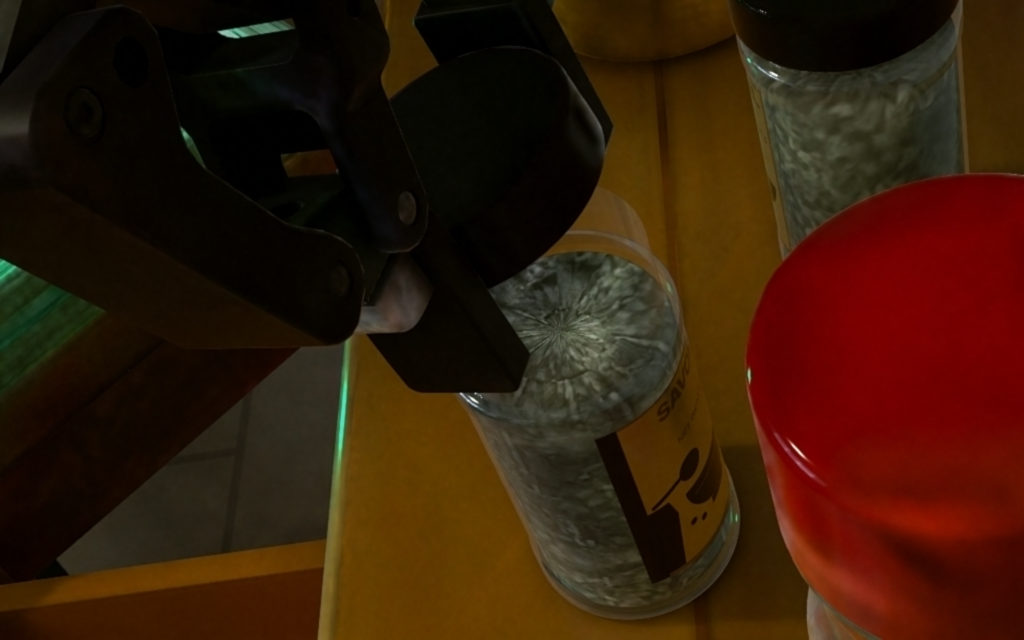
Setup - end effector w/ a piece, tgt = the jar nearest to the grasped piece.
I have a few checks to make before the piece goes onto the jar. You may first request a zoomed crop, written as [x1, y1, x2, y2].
[360, 20, 940, 600]
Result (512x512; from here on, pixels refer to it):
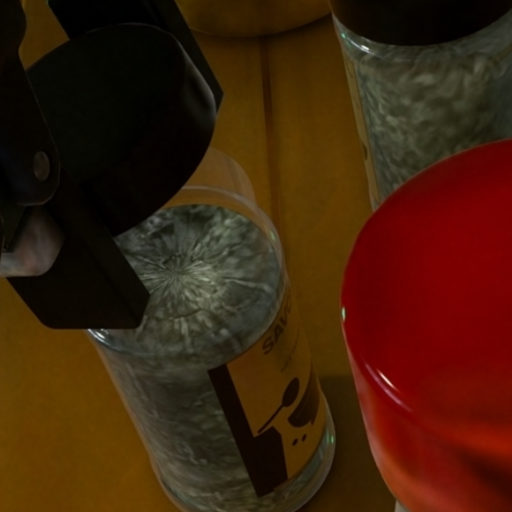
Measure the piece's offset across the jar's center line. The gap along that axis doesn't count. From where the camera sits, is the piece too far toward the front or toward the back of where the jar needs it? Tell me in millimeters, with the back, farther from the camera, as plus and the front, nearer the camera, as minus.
+3.0 mm
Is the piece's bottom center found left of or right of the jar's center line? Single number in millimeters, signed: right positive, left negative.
-3.6
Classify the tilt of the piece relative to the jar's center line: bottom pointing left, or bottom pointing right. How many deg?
Right, 12 deg
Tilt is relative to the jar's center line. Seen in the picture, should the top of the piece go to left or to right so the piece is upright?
right
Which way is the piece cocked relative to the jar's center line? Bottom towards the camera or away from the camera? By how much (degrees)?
Towards, 7 deg
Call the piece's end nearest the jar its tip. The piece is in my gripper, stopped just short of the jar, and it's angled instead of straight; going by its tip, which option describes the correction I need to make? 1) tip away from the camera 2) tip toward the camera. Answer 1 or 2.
1
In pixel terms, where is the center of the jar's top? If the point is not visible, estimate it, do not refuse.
[172, 263]
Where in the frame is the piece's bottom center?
[109, 155]
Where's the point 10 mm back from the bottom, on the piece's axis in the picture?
[82, 119]
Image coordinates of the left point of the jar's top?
[71, 303]
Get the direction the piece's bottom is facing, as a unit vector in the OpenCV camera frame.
[0.48, 0.60, 0.63]
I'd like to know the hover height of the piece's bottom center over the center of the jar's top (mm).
31.3 mm
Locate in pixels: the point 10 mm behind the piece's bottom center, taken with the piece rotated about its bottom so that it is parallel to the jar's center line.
[94, 118]
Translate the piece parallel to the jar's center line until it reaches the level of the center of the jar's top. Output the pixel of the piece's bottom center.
[151, 259]
